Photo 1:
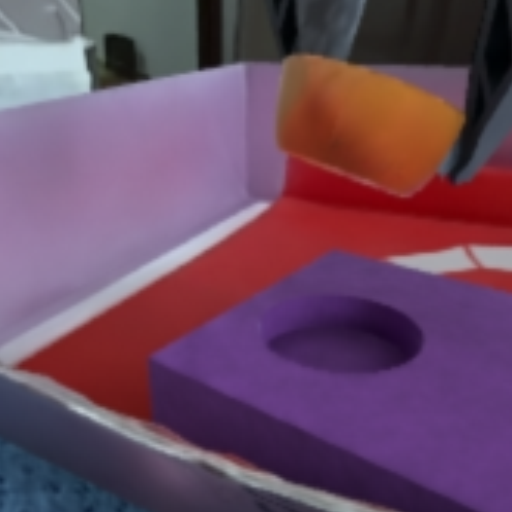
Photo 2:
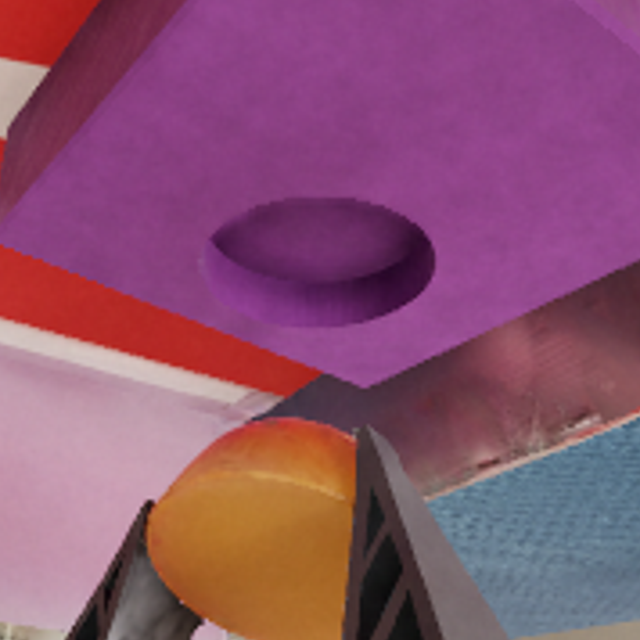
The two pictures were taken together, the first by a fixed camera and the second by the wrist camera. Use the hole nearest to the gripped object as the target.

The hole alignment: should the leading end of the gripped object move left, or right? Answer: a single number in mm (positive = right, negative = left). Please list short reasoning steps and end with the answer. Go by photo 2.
Leading end at (302, 487), hole at (315, 270)
Gap along the axis ≈ 37.4 mm
Pushed straight in, it lands at (306, 279)
Its miss has a component of 9.5 px left
Scale that way ≈ 5.99 px/mm
Offset = 9.5 / 5.99 = 1.6 mm
Answer: 1.6
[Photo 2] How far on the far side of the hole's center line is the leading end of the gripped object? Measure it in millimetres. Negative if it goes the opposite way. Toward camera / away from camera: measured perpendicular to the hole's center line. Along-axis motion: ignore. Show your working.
Photo 2: leading end at (302, 487), hole at (315, 270)
Photo 1: leading end at (341, 172), hole at (338, 329)
Let g be the gap along the axis, d the offset away from photo 2's camera, and s the offset to the right in photo 2
s ≈ -1.6 mm
In photo 2 it looks 32.9 mm out along the axis: 0.84 g + 0.55 d = 32.9
In photo 1 it looks -3.3 mm across the axis (right is positive): -0.97 d + 0.24 s = -3.3
Solving: g = 37.2 mm, d = 3.0 mm
Answer: 3.0
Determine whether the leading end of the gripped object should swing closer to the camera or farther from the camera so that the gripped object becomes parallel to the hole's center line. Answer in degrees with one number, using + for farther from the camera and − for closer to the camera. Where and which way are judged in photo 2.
-22
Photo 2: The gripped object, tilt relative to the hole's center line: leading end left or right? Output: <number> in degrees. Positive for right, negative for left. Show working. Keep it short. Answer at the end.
Leading end at (302, 487)
10 mm back along its center line: (288, 537)
If it were straight, that would be at (301, 550)
The difference has a component of 12.9 px left
At about 6.81 px/mm, that's 12.9 / 6.81 = 1.9 mm
Its rear end leans asin(1.9 / 10) = 11° that way, so its leading end points right
Answer: 11
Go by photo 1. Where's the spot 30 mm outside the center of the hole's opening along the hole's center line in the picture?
(352, 208)
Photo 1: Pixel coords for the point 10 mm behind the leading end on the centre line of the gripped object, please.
(362, 125)
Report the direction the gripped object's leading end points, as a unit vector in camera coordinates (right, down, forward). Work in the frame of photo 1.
[-0.34, 0.88, 0.32]
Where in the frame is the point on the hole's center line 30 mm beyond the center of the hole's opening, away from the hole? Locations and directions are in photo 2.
(313, 435)
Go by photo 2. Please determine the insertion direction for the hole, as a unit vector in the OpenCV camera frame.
[0.06, -0.92, 0.40]
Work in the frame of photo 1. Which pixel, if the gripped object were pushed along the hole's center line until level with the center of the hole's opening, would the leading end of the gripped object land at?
(324, 326)
